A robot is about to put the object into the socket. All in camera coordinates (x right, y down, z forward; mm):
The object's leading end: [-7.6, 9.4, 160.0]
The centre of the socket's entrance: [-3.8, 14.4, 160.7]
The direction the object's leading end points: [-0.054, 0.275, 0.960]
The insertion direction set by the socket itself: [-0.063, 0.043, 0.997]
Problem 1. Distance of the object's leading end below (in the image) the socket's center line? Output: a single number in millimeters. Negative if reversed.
-5.0
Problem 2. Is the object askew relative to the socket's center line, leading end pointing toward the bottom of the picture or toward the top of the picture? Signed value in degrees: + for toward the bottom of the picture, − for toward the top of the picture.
14
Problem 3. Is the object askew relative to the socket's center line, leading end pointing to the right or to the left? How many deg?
0°
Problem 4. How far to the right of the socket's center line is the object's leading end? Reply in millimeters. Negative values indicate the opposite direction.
-3.8
